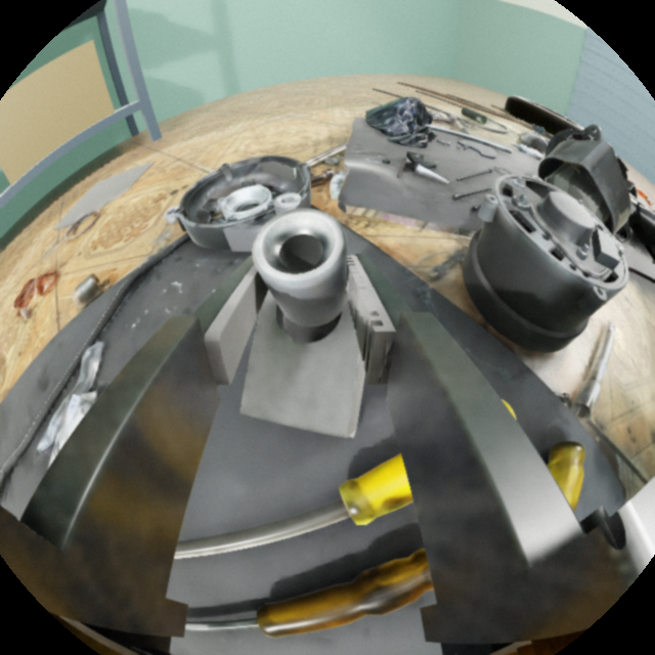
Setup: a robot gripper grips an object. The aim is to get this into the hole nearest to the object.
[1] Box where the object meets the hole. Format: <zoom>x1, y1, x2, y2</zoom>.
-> <zoom>240, 220, 420, 400</zoom>
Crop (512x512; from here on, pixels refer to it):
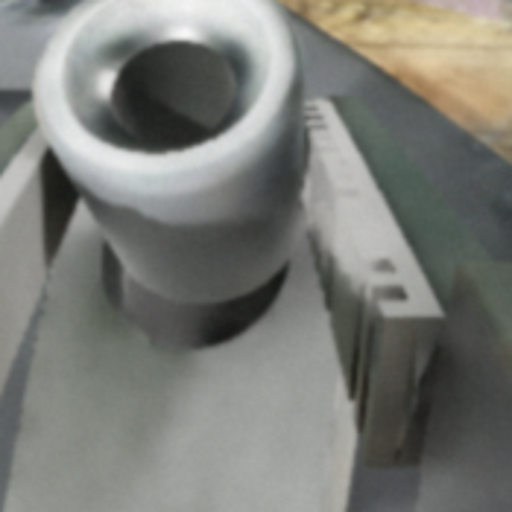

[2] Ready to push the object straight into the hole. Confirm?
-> Not yet. Swing the object's tail end 10° left and 3° down in the image, pivoting on its leading end. Shift the object 4.4 mm left and 2.9 mm down in the image. Then push it straight in.
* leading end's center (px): (205, 209)
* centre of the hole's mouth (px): (192, 252)
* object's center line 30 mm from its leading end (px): (171, 87)
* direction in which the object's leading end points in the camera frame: [0.06, 0.30, 0.95]
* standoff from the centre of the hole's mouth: 9.0 mm
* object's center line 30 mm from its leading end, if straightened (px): (123, 105)
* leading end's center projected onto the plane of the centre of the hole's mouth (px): (222, 231)
